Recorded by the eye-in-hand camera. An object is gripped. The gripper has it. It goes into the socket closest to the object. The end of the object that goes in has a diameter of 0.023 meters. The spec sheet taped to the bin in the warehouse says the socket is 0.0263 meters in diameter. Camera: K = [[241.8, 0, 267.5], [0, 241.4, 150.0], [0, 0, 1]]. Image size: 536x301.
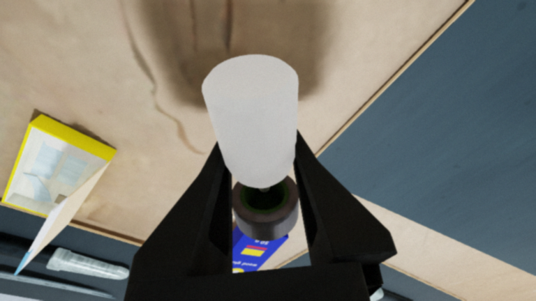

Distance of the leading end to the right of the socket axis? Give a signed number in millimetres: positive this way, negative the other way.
0
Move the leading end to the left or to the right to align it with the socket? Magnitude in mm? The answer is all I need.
0 mm
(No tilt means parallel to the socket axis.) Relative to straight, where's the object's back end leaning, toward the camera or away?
It's leaning toward the camera.
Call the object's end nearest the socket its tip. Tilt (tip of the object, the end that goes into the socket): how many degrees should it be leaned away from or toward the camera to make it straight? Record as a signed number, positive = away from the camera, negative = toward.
-7.3°
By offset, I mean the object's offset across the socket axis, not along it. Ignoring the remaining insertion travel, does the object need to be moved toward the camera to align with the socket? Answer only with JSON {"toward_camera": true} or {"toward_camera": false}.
{"toward_camera": true}
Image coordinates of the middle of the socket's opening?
(264, 193)
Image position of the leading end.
(264, 187)
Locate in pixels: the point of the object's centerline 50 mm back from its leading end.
(256, 132)
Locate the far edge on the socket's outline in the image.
(262, 178)
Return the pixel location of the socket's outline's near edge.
(266, 209)
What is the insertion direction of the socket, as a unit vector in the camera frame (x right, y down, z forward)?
[0.07, 0.76, 0.65]
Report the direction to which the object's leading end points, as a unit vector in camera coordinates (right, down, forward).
[0.06, 0.67, 0.74]
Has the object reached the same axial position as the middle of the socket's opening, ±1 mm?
yes
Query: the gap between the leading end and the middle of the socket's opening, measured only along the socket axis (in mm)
0 mm
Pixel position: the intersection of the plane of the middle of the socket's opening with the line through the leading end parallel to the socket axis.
(264, 188)
